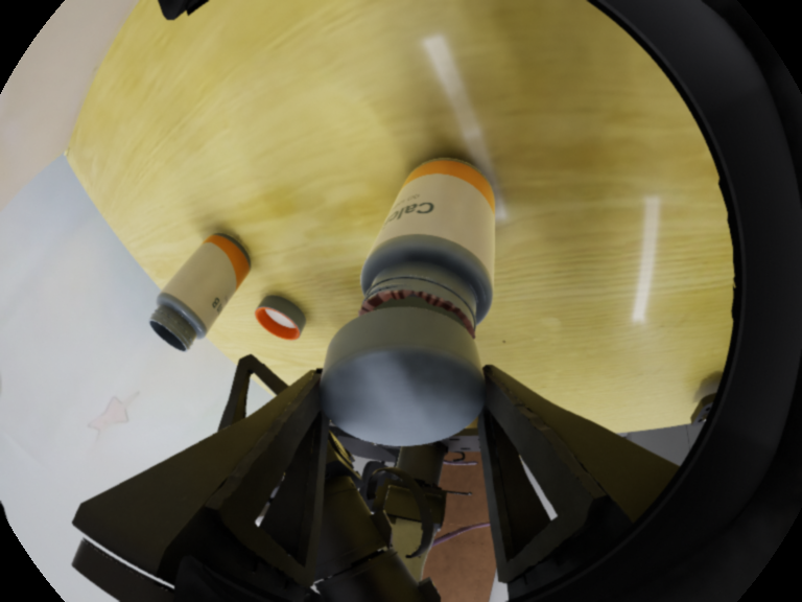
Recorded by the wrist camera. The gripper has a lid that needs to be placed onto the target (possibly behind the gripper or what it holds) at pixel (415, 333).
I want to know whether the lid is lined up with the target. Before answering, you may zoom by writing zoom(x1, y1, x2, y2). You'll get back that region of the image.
zoom(290, 200, 570, 480)
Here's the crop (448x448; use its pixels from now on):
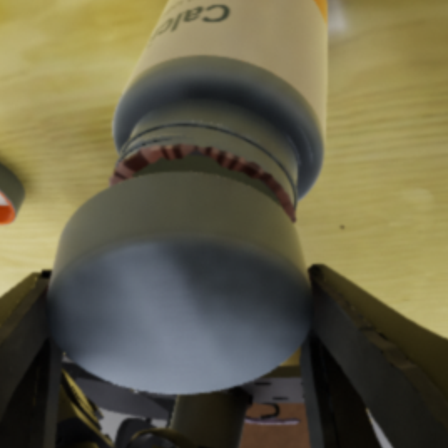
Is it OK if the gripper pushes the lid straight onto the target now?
No. Tilt the lid's rear end 12 degrees left and 15 degrees farther from the camera, pivoting on its leading end. Move the lid 5.0 mm closer to the camera. Then guide it straight on.
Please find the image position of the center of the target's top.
(199, 214)
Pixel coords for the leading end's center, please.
(179, 269)
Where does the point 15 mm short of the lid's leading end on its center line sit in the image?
(180, 328)
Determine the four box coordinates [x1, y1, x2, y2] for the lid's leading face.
[57, 170, 301, 338]
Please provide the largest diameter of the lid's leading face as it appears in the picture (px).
244 px
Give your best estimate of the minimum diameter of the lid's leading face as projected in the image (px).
168 px
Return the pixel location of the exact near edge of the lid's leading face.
(197, 171)
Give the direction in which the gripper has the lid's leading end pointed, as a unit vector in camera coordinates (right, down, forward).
[0.00, -0.58, 0.82]
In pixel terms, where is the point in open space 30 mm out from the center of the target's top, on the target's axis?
(164, 346)
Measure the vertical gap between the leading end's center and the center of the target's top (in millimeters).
11.3 mm
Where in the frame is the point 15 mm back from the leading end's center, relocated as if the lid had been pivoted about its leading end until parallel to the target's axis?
(161, 335)
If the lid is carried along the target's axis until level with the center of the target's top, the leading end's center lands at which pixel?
(191, 225)
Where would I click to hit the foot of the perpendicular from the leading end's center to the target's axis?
(187, 259)
